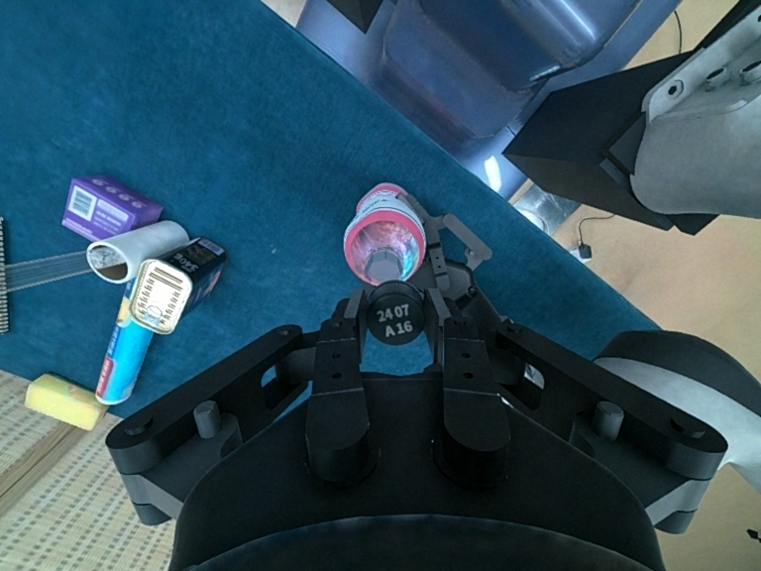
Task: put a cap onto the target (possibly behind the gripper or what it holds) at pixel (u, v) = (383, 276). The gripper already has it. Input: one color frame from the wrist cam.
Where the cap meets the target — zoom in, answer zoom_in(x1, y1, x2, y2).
zoom_in(340, 260, 450, 370)
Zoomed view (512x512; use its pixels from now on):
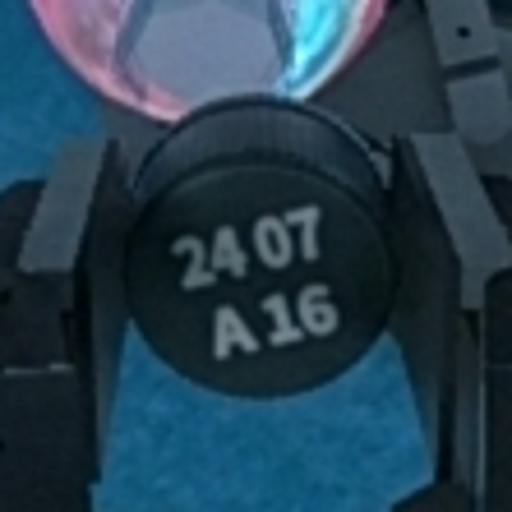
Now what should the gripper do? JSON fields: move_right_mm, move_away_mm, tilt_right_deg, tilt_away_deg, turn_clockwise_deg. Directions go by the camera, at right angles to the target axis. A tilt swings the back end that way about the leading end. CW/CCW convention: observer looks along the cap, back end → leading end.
{"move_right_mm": -6.4, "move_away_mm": -4.5, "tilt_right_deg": 0, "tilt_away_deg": 7, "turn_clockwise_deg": 0}
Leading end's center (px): (257, 214)
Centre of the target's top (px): (205, 76)
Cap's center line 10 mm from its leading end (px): (259, 250)
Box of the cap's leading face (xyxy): [128, 91, 387, 329]
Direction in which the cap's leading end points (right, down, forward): [0.03, -0.34, 0.94]
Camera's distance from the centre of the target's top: 18.7 cm
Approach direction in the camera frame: [0.02, -0.45, 0.89]
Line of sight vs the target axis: 25 degrees
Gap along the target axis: 30 mm
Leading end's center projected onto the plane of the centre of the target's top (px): (251, 105)
